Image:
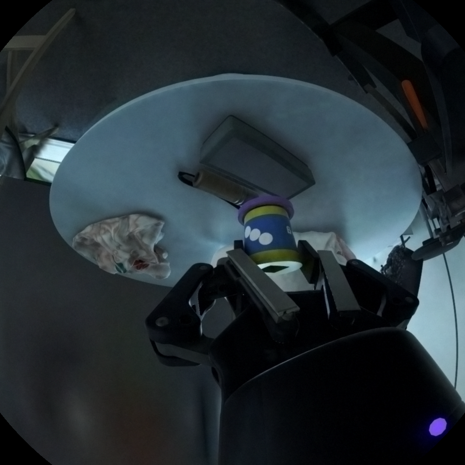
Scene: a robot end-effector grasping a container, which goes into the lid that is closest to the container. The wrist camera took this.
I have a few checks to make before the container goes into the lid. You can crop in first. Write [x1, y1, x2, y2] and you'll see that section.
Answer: [200, 160, 320, 280]
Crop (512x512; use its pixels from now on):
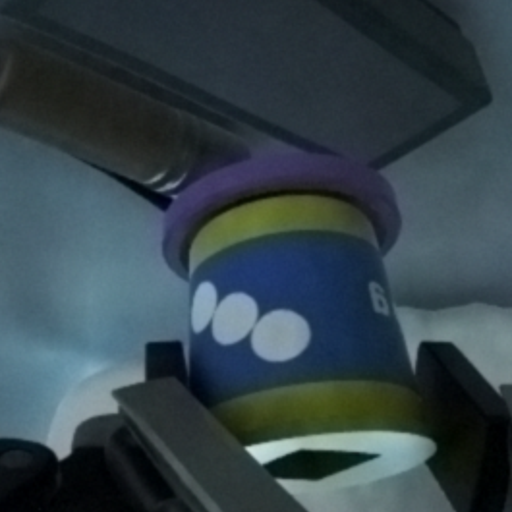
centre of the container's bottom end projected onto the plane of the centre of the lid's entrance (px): (280, 232)
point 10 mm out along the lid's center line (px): (288, 288)
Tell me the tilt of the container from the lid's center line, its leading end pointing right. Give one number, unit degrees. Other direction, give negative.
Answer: -1
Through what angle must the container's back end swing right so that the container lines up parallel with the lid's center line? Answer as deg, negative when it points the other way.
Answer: -1
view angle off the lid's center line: 61 degrees
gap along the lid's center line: 2.2 mm
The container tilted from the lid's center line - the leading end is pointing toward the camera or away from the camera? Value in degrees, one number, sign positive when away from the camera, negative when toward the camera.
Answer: -1
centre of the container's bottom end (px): (281, 241)
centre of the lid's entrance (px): (282, 245)
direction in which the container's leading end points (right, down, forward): [-0.05, -0.91, 0.41]
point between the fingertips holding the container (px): (296, 382)
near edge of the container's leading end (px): (274, 194)
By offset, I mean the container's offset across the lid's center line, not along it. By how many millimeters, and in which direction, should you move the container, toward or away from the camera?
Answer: 5.7 mm away from the camera
